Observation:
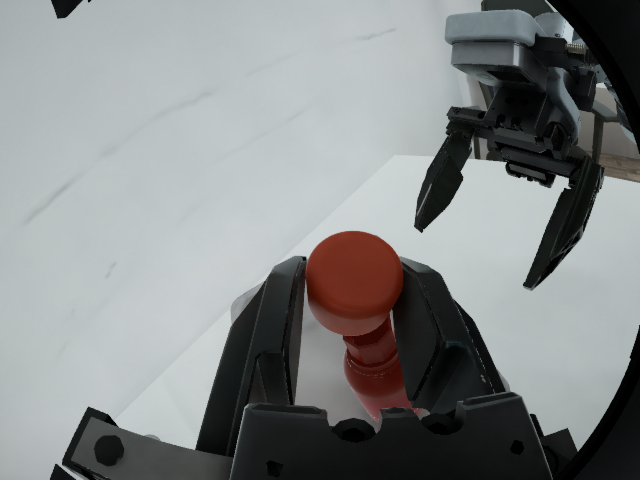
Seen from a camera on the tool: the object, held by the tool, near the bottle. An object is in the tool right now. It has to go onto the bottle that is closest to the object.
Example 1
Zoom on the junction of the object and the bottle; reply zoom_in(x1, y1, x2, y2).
zoom_in(230, 230, 480, 480)
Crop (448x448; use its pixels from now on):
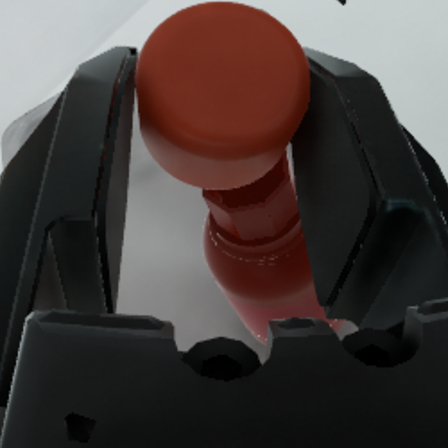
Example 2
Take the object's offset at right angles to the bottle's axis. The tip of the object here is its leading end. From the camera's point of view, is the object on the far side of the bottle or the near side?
The near side
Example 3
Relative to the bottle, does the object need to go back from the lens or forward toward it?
Back from the lens, 12 mm.
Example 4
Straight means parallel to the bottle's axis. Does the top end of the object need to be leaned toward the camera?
No
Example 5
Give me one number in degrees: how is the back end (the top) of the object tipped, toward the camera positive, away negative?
+24°
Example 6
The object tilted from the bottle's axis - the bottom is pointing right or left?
left
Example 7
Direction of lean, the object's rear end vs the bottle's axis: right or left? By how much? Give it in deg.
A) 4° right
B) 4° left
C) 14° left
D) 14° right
D
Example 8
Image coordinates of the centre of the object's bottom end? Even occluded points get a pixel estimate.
(215, 117)
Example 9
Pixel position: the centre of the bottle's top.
(245, 172)
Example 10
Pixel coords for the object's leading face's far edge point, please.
(197, 53)
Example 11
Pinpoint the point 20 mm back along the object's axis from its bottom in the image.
(226, 68)
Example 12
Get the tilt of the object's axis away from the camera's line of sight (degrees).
25°
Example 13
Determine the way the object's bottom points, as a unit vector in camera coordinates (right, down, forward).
[0.00, 0.57, 0.82]
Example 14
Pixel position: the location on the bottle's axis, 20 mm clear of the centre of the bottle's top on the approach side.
(225, 124)
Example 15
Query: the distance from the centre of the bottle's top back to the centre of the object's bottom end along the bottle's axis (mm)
36 mm
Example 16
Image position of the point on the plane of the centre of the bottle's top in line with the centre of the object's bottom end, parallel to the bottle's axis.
(254, 209)
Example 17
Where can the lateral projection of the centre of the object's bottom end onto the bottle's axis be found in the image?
(206, 77)
